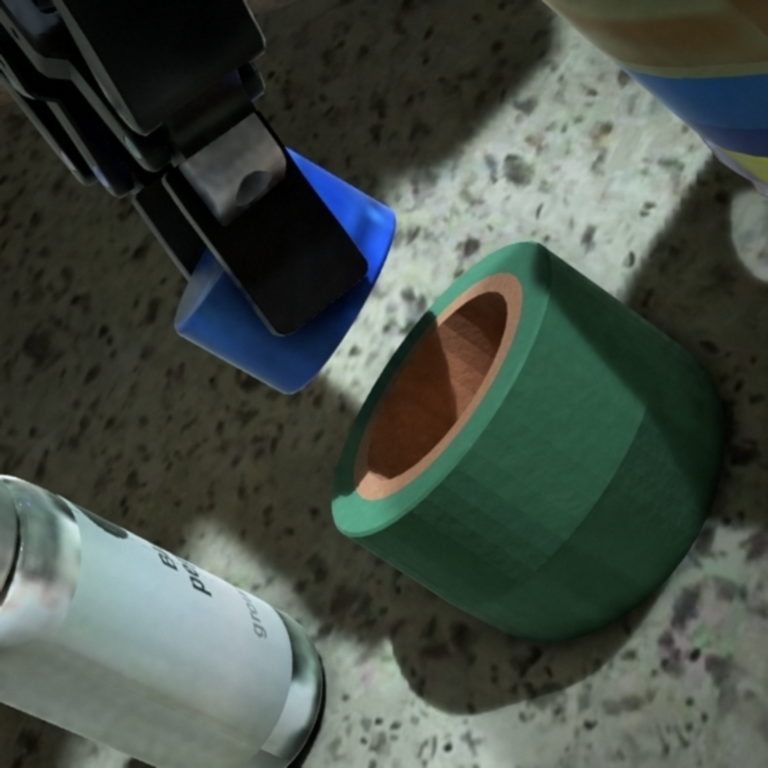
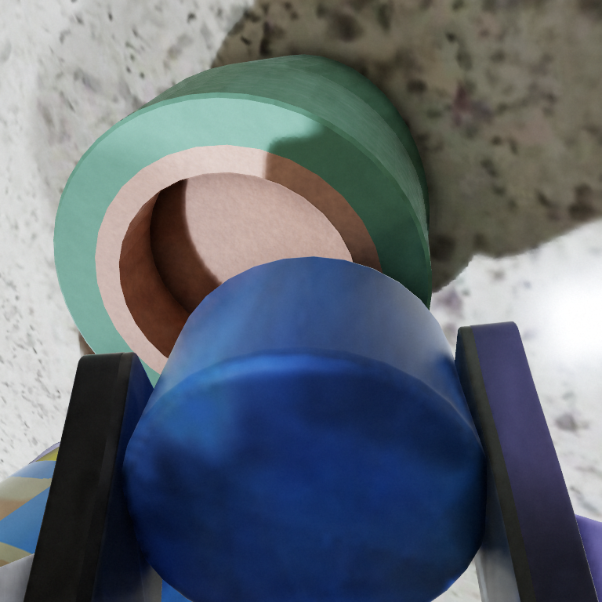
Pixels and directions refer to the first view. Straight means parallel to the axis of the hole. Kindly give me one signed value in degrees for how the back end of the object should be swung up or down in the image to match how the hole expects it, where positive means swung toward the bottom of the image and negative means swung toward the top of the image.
-4.6°
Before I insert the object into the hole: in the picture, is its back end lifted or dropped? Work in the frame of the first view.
Dropped
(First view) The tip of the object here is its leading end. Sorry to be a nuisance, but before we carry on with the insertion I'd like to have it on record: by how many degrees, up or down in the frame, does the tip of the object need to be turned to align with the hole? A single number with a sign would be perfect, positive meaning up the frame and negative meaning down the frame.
-4.6°
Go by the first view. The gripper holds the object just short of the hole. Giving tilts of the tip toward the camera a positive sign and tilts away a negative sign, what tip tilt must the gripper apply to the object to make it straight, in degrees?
-4.6°
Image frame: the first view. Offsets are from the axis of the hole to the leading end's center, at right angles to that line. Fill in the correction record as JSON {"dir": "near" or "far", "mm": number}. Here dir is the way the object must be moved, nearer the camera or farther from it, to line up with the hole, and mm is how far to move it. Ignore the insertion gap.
{"dir": "near", "mm": 16}
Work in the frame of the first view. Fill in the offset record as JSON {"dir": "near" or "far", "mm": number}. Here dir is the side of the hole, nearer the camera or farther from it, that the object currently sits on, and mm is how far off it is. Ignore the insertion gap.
{"dir": "far", "mm": 16}
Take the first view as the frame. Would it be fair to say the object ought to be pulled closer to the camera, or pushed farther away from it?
pulled
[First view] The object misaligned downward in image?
No
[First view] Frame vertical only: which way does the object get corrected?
Toward the bottom
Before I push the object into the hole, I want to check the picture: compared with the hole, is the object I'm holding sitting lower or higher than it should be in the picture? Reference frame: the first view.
higher
